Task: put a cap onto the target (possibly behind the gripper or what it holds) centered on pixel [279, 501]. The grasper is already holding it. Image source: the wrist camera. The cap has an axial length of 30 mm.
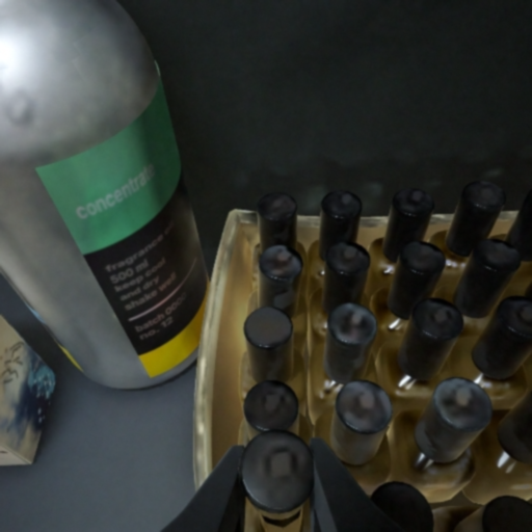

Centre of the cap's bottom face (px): x=278, y=484
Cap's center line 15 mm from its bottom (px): x=277, y=477
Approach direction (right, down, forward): [0.05, 0.62, 0.78]
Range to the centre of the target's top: 13.2 cm
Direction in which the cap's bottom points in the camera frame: [0.03, 0.51, 0.86]
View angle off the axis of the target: 12 degrees
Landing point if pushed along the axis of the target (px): x=278, y=486
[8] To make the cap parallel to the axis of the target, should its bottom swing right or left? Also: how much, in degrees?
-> 1 degree right
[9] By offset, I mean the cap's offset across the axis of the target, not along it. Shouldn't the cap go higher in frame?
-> No
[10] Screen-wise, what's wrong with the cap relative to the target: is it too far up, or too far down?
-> It's too far up on the screen.
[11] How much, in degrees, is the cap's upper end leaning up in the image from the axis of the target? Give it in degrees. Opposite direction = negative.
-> -8
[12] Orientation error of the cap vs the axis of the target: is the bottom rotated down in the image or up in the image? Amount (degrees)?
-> 8 degrees up
